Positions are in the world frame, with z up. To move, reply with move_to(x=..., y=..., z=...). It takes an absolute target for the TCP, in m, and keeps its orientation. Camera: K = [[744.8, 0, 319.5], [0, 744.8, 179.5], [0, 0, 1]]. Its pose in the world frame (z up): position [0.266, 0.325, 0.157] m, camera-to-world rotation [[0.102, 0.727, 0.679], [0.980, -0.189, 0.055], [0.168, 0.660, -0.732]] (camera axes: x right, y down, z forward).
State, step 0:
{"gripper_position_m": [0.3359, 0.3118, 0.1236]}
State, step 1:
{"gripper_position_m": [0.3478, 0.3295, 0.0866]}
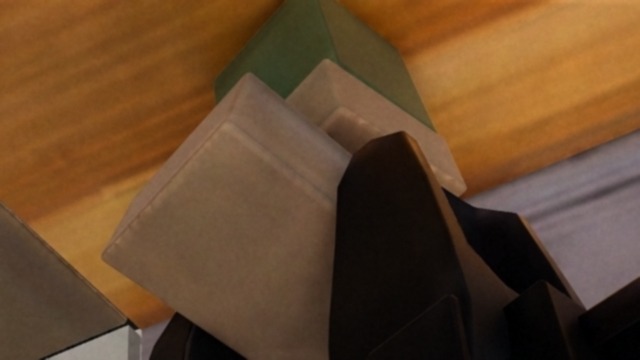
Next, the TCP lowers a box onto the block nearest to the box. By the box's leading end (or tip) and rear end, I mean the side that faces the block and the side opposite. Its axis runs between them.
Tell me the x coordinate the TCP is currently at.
0.3478 m

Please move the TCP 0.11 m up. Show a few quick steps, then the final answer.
Now at [0.3478, 0.3295, 0.0866]
Move by [0.0000, 0.0000, 0.1100]
x: 0.3478 + 0.0000 = 0.3478
y: 0.3295 + 0.0000 = 0.3295
z: 0.0866 + 0.1100 = 0.1966
Answer: move_to(x=0.3478, y=0.3295, z=0.1966)
